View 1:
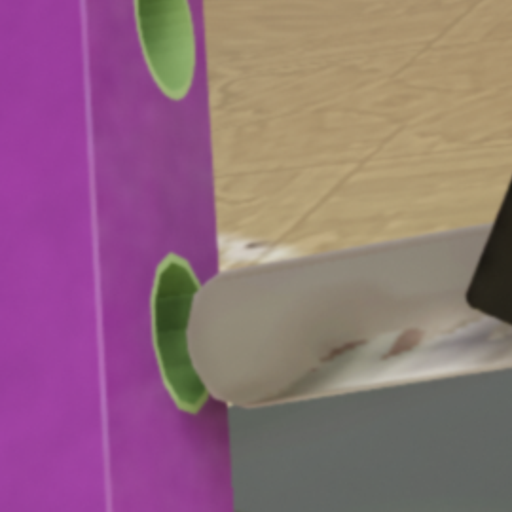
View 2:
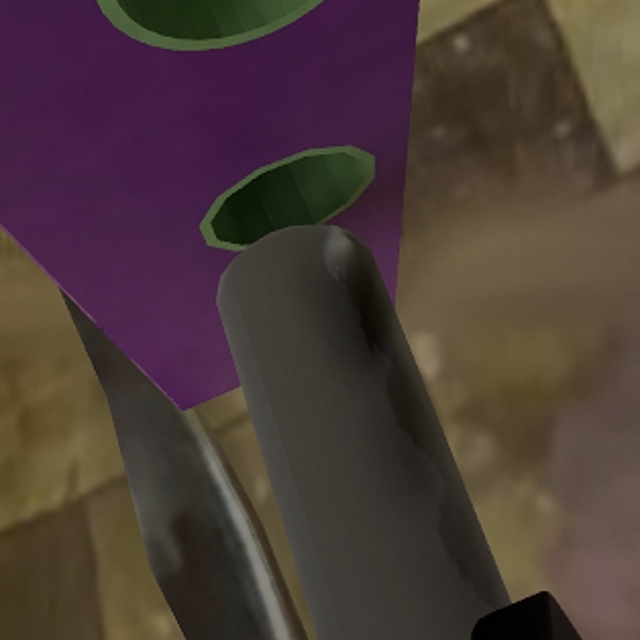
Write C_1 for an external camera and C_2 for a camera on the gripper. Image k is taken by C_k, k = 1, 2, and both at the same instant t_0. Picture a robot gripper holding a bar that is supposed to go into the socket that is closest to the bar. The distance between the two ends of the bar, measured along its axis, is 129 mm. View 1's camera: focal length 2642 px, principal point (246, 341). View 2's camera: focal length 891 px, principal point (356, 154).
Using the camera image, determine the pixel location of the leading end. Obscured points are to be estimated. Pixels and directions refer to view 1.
(197, 345)
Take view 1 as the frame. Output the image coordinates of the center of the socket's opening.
(183, 333)
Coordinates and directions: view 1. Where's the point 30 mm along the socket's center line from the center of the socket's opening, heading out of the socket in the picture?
(379, 306)
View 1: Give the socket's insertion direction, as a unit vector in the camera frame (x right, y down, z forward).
[-0.93, 0.12, 0.35]
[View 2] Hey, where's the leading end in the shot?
(281, 239)
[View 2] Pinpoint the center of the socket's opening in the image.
(290, 201)
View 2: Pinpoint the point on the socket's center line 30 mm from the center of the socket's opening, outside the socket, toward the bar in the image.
(392, 430)
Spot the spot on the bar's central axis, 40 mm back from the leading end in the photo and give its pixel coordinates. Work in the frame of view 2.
(397, 574)
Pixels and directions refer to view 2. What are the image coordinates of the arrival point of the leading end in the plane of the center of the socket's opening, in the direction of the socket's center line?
(271, 217)
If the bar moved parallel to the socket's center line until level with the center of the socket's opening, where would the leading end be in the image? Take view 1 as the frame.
(176, 347)
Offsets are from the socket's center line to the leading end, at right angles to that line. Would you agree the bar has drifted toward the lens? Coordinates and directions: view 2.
No
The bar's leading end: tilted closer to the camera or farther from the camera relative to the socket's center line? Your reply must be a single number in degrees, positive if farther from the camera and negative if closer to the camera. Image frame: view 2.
1
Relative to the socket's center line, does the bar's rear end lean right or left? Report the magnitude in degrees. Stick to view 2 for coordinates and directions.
left, 4°
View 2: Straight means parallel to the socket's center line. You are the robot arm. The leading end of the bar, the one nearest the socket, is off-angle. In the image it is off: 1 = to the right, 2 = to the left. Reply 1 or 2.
1
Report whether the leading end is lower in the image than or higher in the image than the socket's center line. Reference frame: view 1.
lower
